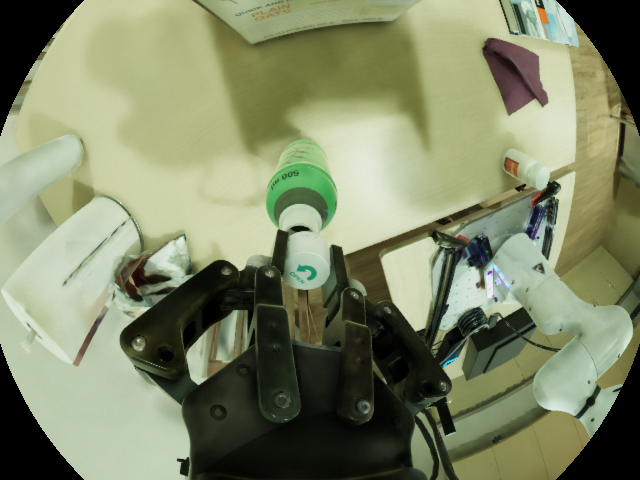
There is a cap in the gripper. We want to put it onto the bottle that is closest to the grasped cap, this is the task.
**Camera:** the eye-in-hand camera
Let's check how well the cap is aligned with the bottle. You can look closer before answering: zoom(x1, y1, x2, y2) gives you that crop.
zoom(240, 200, 340, 300)
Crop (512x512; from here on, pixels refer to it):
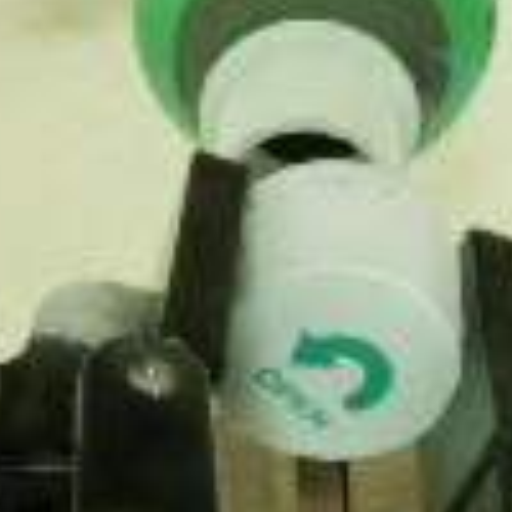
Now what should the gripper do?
Shift the cap 4.1 mm to the left and 2.1 mm toward the viewer. Then guide it straight on.
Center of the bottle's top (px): (305, 200)
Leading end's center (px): (335, 262)
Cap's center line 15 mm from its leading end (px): (334, 340)
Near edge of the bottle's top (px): (306, 117)
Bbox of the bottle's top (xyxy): [210, 117, 401, 275]
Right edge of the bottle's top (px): (401, 202)
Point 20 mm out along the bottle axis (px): (301, 294)
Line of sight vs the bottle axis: 34 degrees
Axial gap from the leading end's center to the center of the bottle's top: 10.6 mm
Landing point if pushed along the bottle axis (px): (335, 213)
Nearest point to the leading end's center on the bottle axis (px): (303, 247)
